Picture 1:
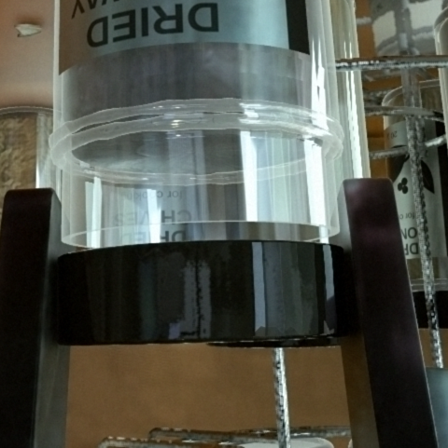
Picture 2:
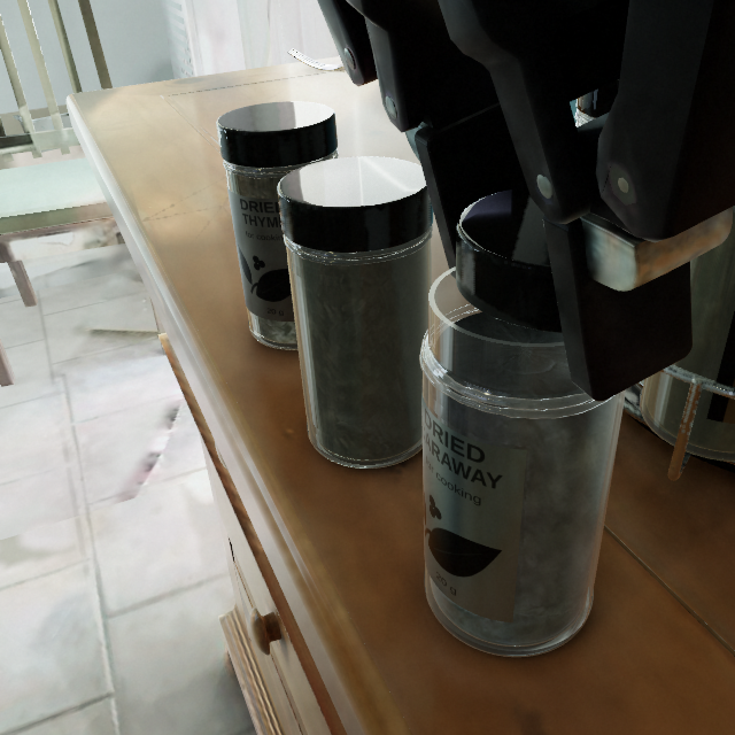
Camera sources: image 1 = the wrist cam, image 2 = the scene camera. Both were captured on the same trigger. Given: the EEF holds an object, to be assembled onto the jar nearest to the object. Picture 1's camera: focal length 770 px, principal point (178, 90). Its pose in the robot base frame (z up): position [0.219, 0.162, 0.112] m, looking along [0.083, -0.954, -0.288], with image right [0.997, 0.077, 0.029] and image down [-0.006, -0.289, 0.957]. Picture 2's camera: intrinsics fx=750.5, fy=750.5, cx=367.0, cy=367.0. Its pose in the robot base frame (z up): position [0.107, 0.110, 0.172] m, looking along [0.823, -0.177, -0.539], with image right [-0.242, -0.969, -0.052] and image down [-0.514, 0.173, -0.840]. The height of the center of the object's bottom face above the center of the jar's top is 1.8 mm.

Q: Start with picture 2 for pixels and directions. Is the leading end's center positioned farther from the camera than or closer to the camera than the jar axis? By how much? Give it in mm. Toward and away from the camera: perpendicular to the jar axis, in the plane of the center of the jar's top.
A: 5 mm farther

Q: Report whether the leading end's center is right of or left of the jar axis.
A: Right

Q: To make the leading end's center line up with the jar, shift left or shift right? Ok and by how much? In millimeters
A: 7 mm left

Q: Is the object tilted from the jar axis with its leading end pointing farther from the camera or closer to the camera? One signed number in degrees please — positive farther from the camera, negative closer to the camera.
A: 0.2

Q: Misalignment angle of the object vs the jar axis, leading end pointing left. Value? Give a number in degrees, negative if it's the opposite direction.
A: -0.4

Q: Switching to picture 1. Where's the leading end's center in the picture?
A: (200, 255)

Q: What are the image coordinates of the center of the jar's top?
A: (199, 238)

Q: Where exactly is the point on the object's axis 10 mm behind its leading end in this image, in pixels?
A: (202, 322)

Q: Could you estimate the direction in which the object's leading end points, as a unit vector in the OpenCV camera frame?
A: [-0.03, -0.95, 0.30]

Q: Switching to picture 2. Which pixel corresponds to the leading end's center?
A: (565, 279)

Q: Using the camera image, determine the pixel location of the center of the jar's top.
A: (527, 295)

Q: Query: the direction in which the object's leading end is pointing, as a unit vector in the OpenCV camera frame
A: [0.06, 0.84, 0.54]

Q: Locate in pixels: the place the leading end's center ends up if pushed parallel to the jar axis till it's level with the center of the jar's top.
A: (564, 287)

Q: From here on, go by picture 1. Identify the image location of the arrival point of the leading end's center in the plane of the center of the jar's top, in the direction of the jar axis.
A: (199, 243)
